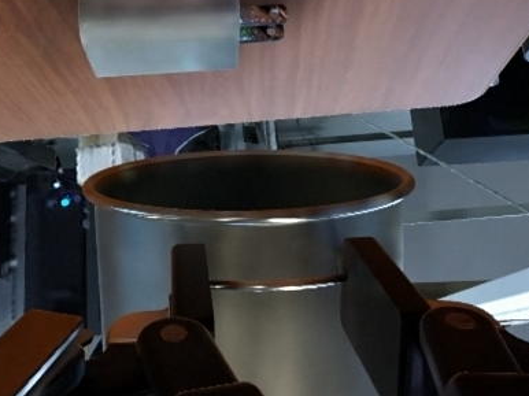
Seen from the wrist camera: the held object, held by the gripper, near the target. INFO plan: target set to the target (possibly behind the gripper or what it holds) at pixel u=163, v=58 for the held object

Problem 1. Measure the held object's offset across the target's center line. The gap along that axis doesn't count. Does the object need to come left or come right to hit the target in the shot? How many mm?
Left, 22.8 mm

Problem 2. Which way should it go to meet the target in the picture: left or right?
Left

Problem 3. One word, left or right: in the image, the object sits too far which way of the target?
right

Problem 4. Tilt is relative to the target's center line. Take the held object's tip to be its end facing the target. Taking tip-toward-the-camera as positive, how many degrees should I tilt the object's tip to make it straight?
-24 degrees

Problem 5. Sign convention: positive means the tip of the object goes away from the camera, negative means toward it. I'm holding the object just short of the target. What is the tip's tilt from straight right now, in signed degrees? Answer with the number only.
-24
